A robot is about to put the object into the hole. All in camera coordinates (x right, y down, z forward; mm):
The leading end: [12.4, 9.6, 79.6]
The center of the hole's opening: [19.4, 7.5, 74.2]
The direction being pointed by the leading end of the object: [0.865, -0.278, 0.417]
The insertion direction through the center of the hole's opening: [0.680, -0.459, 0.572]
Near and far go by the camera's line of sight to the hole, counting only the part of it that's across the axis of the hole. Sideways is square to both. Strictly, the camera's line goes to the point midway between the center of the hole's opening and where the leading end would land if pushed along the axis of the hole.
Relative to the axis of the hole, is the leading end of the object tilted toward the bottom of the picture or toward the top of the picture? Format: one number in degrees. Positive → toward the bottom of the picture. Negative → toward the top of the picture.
16.6

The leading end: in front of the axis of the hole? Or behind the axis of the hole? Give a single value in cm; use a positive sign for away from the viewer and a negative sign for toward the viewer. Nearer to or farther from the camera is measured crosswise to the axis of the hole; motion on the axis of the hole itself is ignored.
0.75

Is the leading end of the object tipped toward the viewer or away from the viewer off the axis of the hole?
toward
